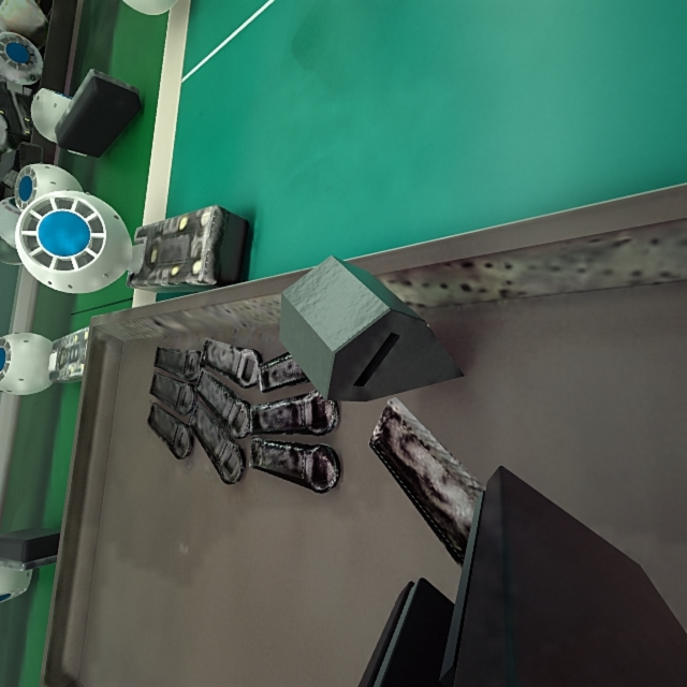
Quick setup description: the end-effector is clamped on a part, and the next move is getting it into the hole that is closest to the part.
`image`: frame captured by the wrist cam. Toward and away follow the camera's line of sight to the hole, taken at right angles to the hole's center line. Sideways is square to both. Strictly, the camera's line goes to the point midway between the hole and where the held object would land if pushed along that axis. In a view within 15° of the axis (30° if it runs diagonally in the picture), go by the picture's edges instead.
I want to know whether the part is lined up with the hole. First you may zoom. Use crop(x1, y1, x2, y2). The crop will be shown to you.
crop(250, 310, 520, 580)
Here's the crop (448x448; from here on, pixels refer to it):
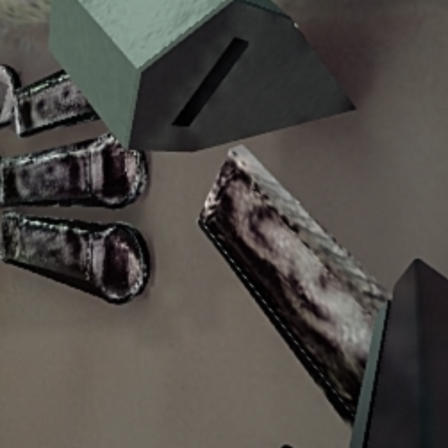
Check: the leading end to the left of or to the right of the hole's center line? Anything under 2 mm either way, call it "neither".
Left
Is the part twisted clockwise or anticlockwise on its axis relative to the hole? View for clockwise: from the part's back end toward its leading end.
Anticlockwise
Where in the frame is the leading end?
[218, 184]
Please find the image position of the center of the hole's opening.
[210, 84]
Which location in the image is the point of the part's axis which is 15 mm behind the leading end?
[293, 272]
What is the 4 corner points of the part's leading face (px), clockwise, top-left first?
[227, 149], [244, 143], [210, 216], [194, 222]
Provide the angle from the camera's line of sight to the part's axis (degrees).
67
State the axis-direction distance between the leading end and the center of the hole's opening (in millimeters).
13
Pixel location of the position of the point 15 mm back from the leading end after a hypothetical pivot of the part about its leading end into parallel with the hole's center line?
[292, 273]
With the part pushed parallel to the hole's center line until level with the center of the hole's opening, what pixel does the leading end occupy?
[165, 121]
